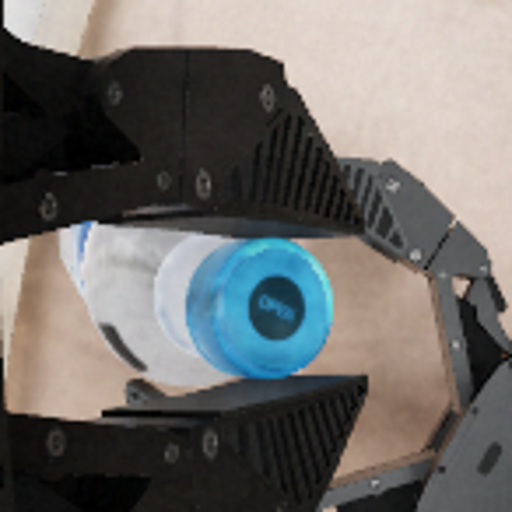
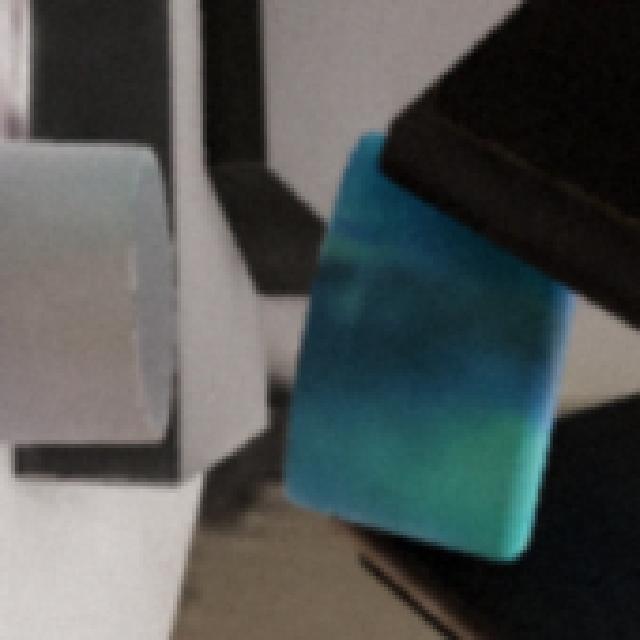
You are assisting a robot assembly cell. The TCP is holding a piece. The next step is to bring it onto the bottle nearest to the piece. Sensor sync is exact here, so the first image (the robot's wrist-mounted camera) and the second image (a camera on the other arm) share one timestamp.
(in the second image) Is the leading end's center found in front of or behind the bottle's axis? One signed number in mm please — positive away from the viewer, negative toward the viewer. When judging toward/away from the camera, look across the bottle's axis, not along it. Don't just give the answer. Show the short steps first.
The second image: leading end at [329, 315], bottle at [153, 292]
The first image: leading end at [245, 308], bottle at [229, 306]
Let g be the gap along the axis, d the offset away from the second image's camera, and s the offset downward in the second image
s ≈ 1.8 mm
In the second image it looks 13.7 mm out along the axis: 0.99 g + 0.14 d = 13.7
In the first image it looks 3.2 mm out along the axis: 0.3 g - 0.95 d - 0.09 s = 3.2
Solving: g = 13.7 mm, d = 0.8 mm
Answer: 0.8

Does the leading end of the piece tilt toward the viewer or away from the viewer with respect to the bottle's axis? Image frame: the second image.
Away

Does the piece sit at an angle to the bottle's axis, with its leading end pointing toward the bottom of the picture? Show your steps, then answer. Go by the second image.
Leading end at [329, 315]
10 mm back along its center line: [461, 347]
If it were straight, that would be at [463, 317]
The difference has a component of 30.5 px toward the bottom of the picture
At about 12.86 px/mm, that's 30.5 / 12.86 = 2.4 mm
Its back end leans asin(2.4 / 10) = 14° that way, so its leading end points toward the top of the picture
Answer: No

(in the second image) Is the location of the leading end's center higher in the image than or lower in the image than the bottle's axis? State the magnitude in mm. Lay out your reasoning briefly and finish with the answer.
Leading end at [329, 315], bottle at [153, 292]
Gap along the axis ≈ 13.8 mm
Pushed straight on, it lands at [155, 313]
Its miss has a component of 21.0 px toward the bottom of the picture
Scale that way ≈ 11.94 px/mm
Offset = 21.0 / 11.94 = 1.8 mm
Answer: Lower, 1.8 mm
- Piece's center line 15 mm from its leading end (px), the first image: [272, 308]
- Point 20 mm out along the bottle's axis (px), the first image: [250, 322]
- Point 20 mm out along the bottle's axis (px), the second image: [410, 294]
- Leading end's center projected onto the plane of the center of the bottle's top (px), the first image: [231, 298]
